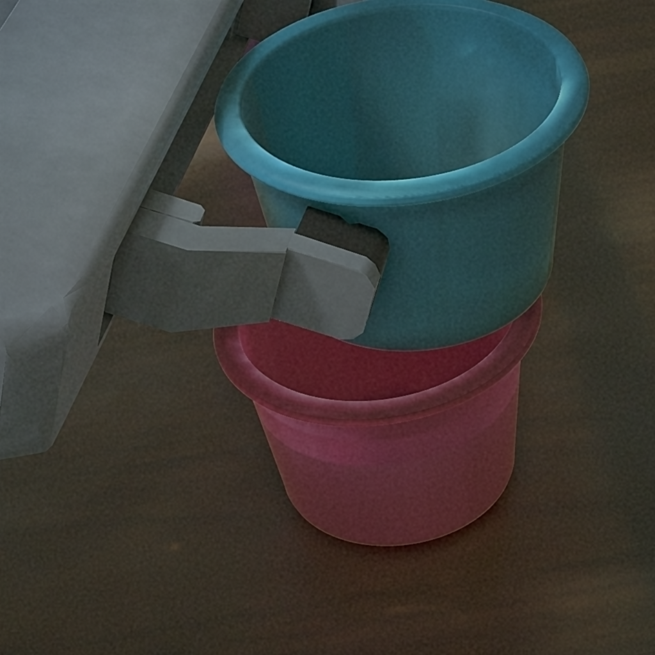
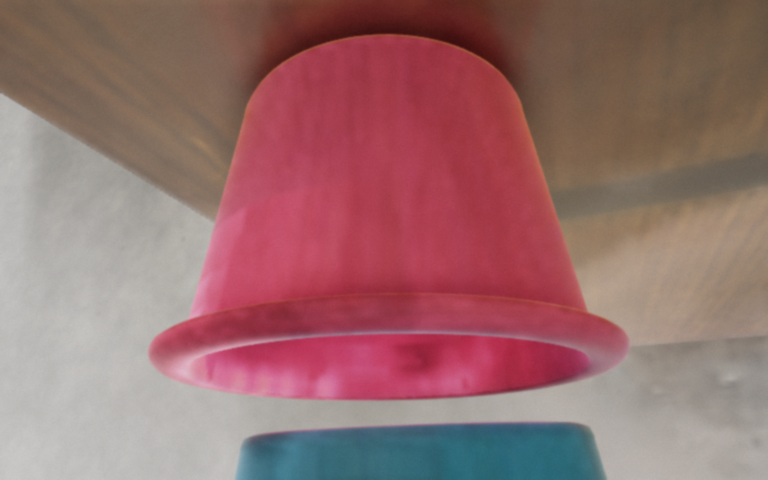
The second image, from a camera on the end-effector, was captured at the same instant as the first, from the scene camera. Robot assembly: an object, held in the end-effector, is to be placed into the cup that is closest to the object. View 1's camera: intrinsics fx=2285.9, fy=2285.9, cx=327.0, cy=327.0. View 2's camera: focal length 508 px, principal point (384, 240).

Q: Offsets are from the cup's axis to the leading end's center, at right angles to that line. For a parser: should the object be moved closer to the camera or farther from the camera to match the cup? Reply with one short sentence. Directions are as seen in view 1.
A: It should be moved closer to the camera.
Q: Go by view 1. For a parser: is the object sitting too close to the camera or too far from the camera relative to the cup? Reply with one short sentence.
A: It is too far from the camera.
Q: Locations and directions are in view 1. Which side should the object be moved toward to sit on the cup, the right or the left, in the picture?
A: left
